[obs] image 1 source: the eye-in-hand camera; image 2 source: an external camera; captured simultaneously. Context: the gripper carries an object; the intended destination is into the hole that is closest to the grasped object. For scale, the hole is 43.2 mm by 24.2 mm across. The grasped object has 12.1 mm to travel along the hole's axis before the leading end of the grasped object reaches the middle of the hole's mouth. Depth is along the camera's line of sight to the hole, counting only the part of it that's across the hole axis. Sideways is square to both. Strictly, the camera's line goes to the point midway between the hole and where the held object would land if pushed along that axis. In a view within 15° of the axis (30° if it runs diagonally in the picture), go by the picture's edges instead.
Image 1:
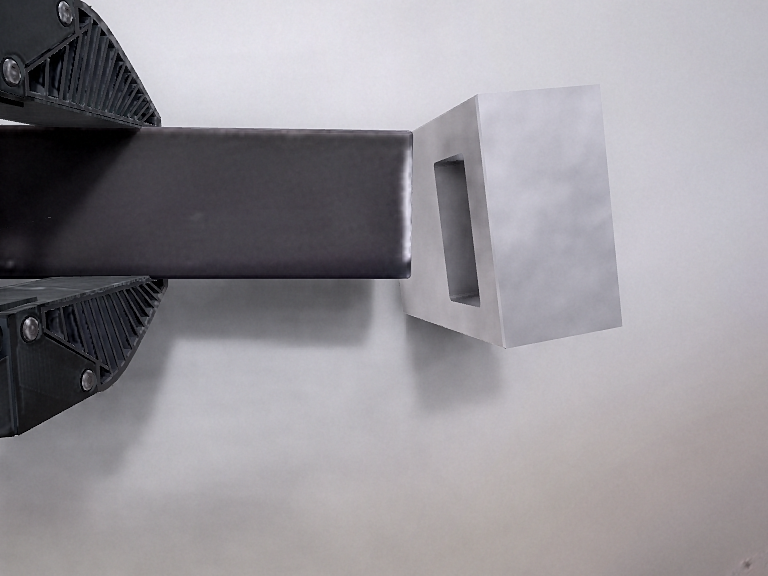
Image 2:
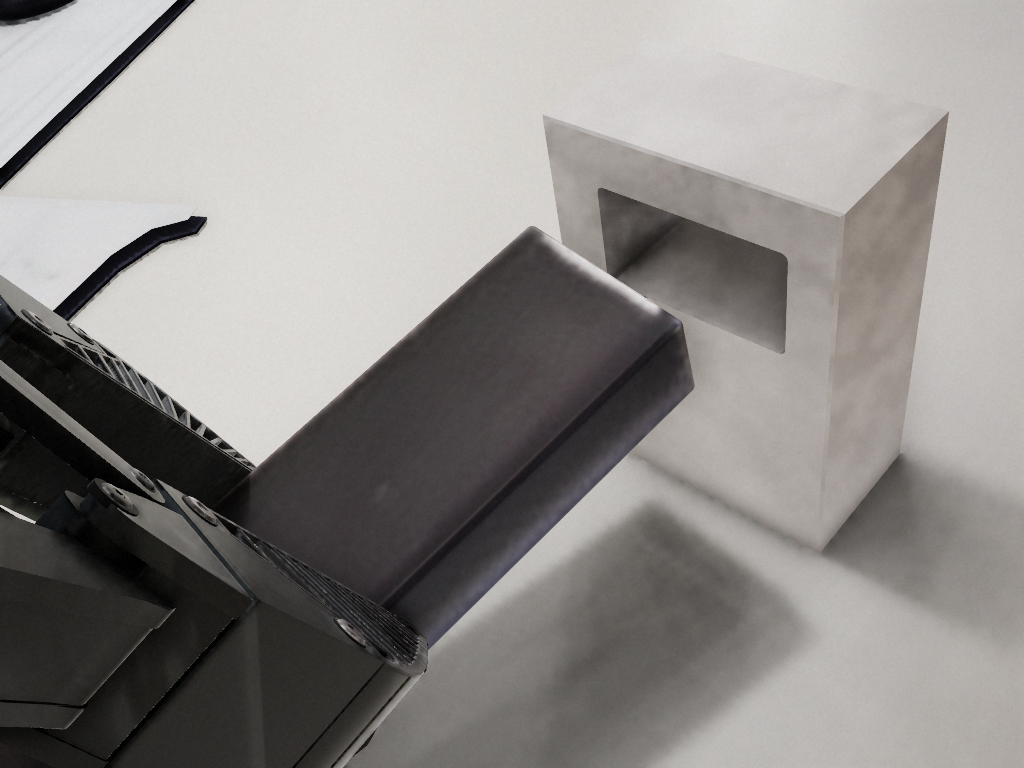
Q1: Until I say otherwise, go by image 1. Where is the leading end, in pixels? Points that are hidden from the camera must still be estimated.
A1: (408, 205)

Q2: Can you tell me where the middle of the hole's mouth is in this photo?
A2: (455, 231)

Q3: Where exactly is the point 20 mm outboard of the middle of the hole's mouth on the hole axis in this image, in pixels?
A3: (391, 240)

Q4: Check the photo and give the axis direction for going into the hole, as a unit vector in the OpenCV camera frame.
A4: [0.96, -0.15, 0.25]

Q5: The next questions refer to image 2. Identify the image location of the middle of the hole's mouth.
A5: (689, 269)

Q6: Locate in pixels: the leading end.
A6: (613, 303)

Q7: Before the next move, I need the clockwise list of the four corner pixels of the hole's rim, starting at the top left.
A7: (596, 185), (788, 255), (785, 356), (608, 280)

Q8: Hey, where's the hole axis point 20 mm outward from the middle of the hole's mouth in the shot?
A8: (625, 327)

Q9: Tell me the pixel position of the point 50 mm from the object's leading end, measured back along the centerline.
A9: (427, 476)

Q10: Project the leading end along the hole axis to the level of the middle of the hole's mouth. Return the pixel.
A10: (650, 270)

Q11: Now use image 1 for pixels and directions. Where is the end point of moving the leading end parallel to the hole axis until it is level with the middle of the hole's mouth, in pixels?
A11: (447, 200)

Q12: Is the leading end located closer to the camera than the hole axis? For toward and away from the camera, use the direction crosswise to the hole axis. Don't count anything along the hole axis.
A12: no

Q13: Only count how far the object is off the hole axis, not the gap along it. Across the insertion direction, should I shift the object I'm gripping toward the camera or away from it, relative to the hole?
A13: I should shift it toward the camera.

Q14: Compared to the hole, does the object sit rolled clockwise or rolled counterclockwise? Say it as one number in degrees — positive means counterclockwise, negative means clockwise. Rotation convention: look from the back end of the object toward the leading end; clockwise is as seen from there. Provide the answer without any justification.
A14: -4

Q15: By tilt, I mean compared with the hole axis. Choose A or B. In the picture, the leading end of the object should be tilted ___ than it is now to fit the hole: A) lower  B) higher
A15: B

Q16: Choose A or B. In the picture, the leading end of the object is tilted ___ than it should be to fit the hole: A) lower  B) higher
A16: A

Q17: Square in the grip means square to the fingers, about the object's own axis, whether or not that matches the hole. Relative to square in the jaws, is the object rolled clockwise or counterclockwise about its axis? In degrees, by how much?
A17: clockwise, 1°

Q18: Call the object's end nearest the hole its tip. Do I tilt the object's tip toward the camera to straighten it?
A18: No.

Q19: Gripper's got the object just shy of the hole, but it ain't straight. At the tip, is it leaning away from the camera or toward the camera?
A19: Toward
